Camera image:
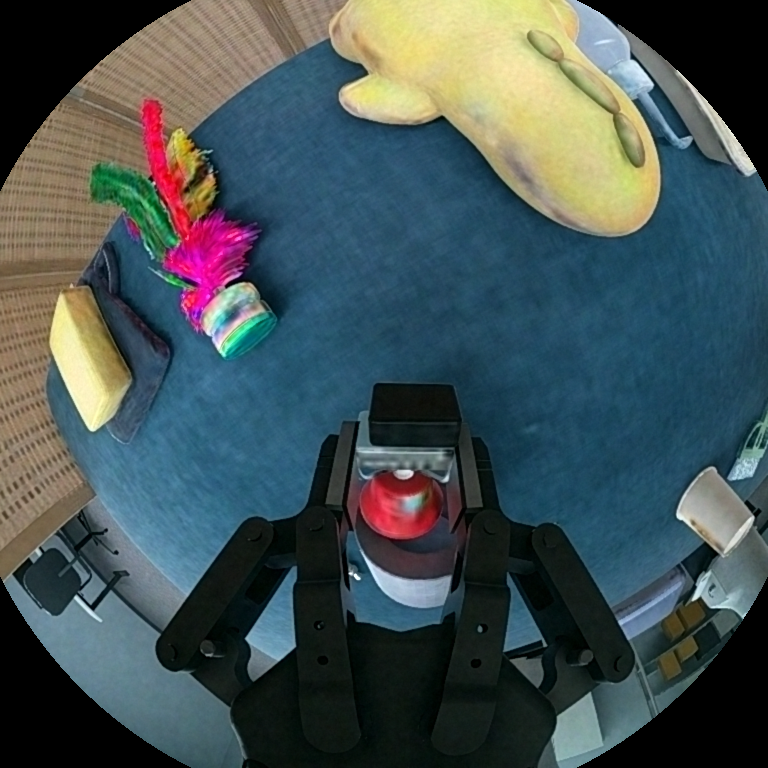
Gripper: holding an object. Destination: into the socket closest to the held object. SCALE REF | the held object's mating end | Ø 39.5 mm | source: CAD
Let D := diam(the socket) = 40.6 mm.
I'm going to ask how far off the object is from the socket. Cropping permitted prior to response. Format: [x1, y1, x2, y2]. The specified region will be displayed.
[280, 330, 550, 600]
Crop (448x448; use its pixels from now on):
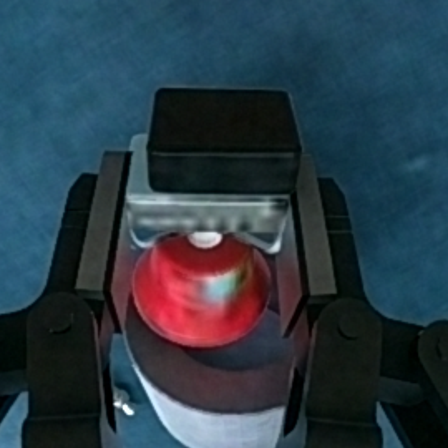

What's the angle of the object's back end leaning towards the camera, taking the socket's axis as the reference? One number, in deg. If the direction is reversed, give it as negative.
+0.8

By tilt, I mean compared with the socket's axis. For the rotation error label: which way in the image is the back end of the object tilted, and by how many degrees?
Right, 6.8°

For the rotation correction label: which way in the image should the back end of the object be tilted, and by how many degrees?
Left, 6.8°

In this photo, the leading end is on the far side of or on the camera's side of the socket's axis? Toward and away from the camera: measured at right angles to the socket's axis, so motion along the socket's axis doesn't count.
far side

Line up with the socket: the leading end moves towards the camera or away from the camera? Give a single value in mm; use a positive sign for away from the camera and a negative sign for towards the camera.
-6.5
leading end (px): (201, 290)
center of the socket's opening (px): (237, 308)
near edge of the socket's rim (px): (246, 370)
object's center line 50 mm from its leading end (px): (207, 167)
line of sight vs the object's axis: 33.1°
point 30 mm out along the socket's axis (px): (233, 245)
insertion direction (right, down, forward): [0.13, 0.83, 0.54]
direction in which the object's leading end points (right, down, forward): [0.01, 0.83, 0.55]
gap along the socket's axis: 2.2 mm
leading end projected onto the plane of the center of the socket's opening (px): (202, 294)
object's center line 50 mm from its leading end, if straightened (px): (181, 167)
